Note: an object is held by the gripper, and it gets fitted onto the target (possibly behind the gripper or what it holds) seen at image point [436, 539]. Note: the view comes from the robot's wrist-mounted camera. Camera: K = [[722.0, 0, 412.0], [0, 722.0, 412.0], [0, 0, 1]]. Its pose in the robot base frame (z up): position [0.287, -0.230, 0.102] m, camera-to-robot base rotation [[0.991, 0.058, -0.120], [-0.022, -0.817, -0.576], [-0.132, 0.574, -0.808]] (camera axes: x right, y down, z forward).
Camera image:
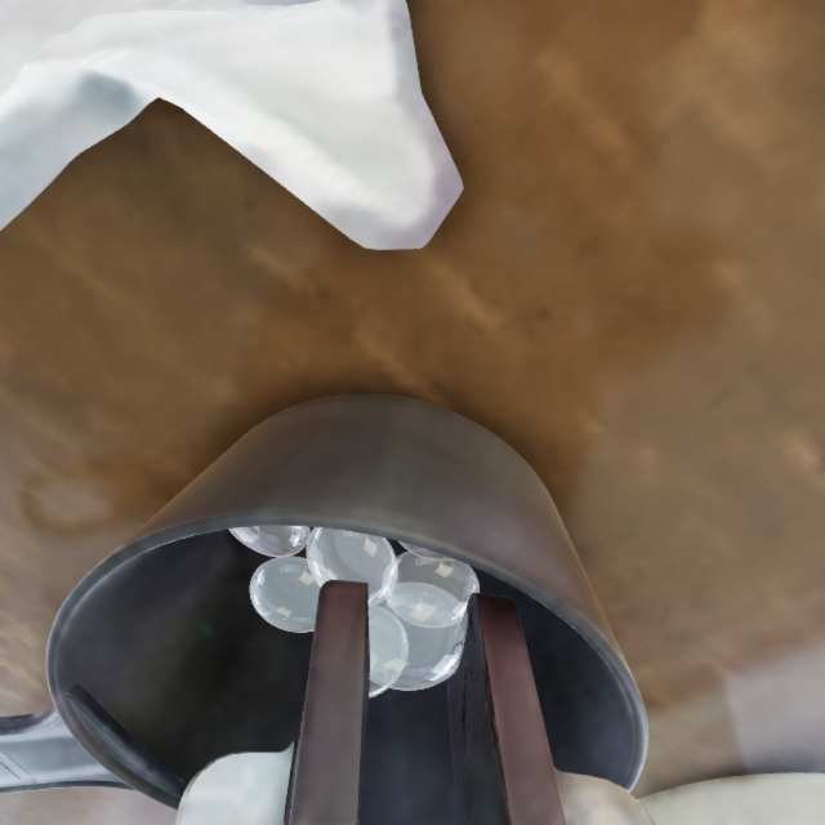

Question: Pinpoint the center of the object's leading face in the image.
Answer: (408, 620)
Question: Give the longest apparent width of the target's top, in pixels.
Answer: 65
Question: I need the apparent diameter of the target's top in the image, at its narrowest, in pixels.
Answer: 46
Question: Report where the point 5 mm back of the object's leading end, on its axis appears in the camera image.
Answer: (409, 644)
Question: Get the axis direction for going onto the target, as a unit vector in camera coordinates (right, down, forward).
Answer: [0.13, -0.57, 0.81]
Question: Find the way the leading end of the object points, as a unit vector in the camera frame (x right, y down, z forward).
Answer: [-0.04, -0.47, 0.88]
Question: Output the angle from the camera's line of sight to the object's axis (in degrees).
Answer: 44
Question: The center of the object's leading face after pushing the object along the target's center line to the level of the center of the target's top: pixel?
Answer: (422, 540)
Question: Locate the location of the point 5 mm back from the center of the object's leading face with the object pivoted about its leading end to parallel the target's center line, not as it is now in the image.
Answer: (404, 646)
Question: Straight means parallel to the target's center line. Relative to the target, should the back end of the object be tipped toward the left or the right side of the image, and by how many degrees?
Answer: Toward the left side, 9 degrees
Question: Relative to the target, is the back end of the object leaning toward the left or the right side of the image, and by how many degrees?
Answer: Toward the right side, 9 degrees
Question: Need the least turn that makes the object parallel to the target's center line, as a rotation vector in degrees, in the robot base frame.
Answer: [7, -10, 0]
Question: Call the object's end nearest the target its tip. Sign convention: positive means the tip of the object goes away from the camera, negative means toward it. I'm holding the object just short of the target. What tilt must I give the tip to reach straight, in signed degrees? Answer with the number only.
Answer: -8
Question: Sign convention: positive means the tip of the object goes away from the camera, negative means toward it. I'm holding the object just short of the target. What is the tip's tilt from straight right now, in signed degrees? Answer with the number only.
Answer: 8
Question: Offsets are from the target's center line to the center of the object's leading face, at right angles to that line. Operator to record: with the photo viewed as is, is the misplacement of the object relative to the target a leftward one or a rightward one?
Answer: Leftward
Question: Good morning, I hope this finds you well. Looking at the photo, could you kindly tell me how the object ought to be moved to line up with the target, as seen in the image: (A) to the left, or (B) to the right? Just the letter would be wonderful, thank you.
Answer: B
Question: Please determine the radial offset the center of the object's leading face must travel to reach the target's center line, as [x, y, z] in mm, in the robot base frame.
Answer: [2.5, 0.5, 0.0]
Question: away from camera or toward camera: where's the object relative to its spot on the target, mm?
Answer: away from camera, 0.8 mm
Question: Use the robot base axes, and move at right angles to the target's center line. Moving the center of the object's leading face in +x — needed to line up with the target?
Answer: Yes
